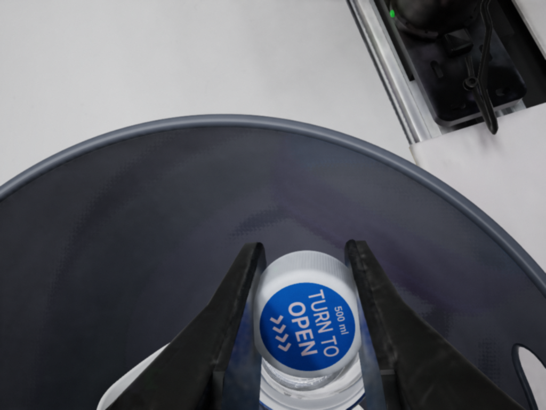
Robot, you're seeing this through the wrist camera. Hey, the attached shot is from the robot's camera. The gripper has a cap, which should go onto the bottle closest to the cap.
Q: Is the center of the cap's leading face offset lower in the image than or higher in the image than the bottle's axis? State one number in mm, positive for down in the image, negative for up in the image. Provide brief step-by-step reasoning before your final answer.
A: Leading end at (307, 301), bottle at (299, 341)
Gap along the axis ≈ 10.4 mm
Pushed straight on, it lands at (308, 304)
Its miss has a component of 37.7 px up in the image
Scale that way ≈ 3.34 px/mm
Offset = 37.7 / 3.34 = 11.3 mm
So: -11.3
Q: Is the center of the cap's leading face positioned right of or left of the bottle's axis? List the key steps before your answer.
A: Leading end at (307, 301), bottle at (299, 341)
Gap along the axis ≈ 10.4 mm
Pushed straight on, it lands at (308, 304)
Its miss has a component of 9.8 px right
Scale that way ≈ 3.24 px/mm
Offset = 9.8 / 3.24 = 3.0 mm
So: Right
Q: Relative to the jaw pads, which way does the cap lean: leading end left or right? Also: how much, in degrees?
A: 0 degrees
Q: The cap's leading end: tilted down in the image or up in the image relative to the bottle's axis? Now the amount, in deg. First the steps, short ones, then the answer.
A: Leading end at (307, 301)
10 mm back along its center line: (307, 316)
If it were straight, that would be at (305, 299)
The difference has a component of 17.4 px down in the image
At about 3.8 px/mm, that's 17.4 / 3.8 = 4.6 mm
Its rear end leans asin(4.6 / 10) = 27° that way, so its leading end points up in the image
So: Up, 27 degrees
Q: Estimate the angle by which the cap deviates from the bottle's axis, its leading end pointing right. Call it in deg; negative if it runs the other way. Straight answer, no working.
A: -1
